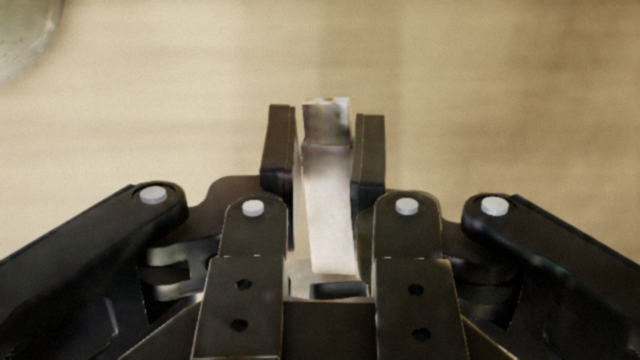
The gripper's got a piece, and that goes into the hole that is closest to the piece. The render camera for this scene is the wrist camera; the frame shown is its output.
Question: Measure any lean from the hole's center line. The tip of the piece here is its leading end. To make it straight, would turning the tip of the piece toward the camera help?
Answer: No
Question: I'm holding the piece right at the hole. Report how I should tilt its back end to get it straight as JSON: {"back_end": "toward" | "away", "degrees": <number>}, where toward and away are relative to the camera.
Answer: {"back_end": "toward", "degrees": 2}
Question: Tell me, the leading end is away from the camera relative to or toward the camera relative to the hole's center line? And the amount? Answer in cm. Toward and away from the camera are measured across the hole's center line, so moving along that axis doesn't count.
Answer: away, 0.6 cm
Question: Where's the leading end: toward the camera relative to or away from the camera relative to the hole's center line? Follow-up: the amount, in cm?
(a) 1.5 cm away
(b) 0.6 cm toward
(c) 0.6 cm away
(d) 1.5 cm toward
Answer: c
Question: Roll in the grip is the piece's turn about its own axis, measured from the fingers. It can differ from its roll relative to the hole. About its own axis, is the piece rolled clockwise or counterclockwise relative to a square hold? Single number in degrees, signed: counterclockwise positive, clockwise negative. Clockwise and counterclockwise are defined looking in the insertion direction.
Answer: -8
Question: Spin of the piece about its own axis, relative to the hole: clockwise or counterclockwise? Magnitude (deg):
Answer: clockwise, 8°
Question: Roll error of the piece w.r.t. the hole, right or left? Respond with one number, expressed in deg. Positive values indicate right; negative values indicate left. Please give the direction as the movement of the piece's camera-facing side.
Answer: -8
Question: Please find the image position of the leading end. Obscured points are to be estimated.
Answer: (338, 269)
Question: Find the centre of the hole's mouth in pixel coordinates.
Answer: (340, 292)
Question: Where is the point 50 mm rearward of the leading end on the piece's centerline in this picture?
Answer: (327, 112)
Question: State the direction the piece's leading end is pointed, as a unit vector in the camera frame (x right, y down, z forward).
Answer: [0.07, 0.87, 0.49]
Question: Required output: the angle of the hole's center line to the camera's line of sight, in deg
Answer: 49°
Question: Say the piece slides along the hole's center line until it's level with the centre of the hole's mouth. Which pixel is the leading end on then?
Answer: (339, 278)
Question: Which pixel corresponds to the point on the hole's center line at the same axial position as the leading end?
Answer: (339, 283)
